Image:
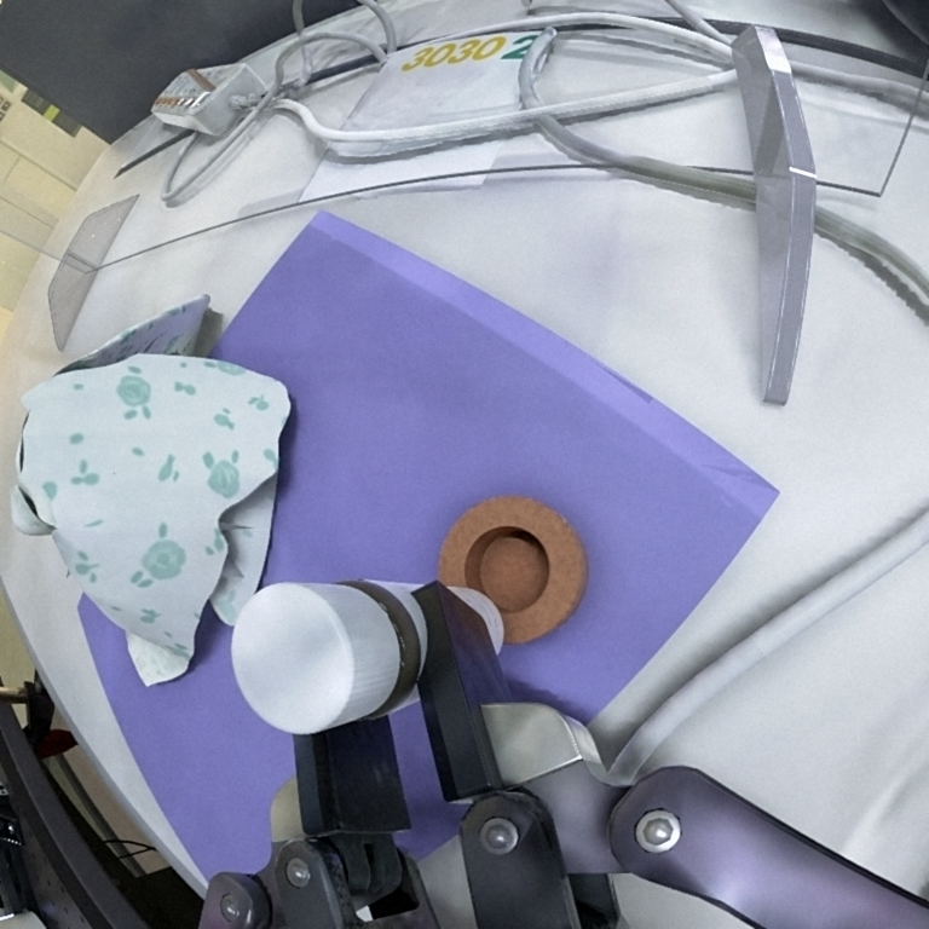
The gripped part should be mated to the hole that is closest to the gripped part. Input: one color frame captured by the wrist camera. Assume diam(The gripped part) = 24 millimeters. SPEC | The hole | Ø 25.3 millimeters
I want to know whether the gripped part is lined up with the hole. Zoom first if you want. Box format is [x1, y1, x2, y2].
[130, 419, 640, 929]
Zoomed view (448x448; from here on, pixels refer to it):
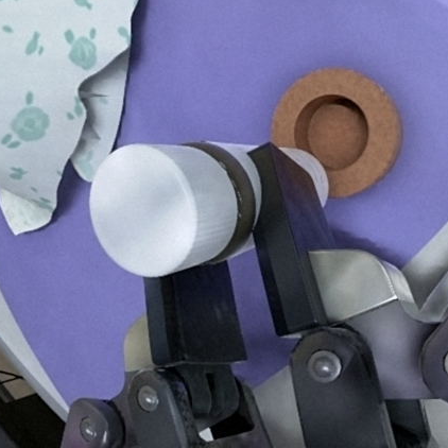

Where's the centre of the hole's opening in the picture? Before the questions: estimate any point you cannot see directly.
(330, 132)

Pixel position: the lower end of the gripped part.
(293, 186)

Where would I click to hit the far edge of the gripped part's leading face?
(258, 187)

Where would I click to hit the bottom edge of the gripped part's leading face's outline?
(296, 222)

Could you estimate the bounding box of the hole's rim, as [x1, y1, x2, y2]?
[293, 94, 368, 171]

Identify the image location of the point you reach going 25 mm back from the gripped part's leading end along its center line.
(263, 192)

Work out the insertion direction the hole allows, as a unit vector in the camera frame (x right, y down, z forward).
[0.38, 0.23, 0.90]

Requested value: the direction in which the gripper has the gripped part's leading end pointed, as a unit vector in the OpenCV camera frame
[0.31, 0.26, 0.92]

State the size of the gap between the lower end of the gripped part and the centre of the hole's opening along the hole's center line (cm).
0.71

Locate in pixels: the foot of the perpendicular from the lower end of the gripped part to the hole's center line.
(323, 132)

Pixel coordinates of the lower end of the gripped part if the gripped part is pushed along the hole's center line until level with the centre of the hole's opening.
(301, 184)

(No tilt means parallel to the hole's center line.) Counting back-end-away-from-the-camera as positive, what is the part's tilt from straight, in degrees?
-4 degrees

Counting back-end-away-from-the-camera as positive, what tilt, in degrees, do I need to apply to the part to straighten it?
4 degrees

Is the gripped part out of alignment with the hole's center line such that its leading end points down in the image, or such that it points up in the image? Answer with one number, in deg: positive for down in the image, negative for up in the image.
+1

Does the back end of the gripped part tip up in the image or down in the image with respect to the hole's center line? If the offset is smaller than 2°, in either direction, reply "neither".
neither

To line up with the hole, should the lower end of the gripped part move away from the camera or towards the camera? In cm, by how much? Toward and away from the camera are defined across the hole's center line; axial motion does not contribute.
1.13 cm towards
